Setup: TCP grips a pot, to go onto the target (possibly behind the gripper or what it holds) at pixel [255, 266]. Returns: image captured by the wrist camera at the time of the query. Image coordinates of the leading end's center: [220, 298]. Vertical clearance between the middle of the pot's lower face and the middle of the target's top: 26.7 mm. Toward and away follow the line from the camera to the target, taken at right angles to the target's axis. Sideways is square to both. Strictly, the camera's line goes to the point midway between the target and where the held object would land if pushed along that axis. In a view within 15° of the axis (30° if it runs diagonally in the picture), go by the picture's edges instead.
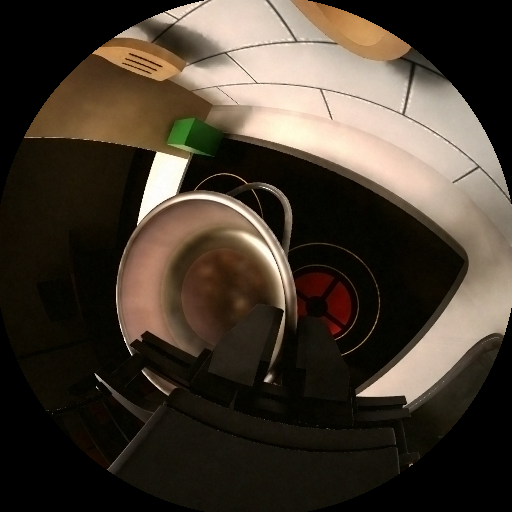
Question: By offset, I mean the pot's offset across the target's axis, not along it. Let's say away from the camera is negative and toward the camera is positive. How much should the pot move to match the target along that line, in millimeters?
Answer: +22.6 mm

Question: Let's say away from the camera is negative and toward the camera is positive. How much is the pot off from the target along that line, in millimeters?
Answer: -22.6 mm

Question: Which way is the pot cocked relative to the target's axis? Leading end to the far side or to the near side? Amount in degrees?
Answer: far side, 18.6 deg

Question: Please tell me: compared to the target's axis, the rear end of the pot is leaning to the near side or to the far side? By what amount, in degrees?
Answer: near side, 18.6 deg

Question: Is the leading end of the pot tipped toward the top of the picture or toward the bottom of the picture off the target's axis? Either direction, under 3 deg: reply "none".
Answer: down

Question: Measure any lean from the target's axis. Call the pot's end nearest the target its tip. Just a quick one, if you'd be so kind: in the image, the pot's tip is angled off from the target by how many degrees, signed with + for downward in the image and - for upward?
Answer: +8.1°

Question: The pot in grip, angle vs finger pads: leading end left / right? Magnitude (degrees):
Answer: right, 6.9 deg
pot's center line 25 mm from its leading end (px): [201, 301]
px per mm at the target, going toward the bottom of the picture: 1.2
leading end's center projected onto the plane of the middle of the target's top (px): [241, 290]
